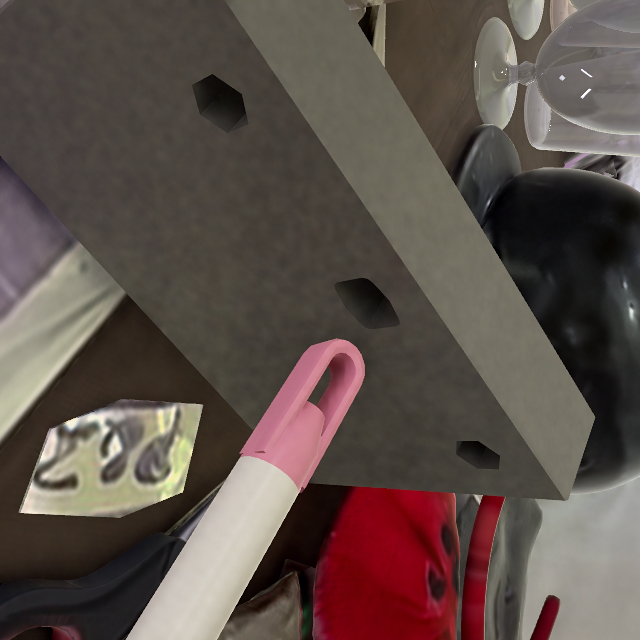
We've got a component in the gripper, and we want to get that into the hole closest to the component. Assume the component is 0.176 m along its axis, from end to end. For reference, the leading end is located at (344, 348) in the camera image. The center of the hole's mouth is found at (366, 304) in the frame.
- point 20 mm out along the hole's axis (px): (326, 371)
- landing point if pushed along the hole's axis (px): (372, 301)
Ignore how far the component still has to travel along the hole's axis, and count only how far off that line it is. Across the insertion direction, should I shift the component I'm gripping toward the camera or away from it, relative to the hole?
I should shift it away from the camera.
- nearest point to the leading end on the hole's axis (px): (338, 351)
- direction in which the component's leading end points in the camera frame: [0.45, -0.71, 0.54]
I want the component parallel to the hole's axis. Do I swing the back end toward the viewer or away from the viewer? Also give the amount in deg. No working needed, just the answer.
0 degrees
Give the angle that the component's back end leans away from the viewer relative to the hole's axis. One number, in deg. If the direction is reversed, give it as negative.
0
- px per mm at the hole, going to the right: 4.5
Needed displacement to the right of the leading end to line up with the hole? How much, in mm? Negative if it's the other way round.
-0.7
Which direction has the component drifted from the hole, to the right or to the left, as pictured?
It has drifted to the right.
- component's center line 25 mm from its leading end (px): (288, 443)
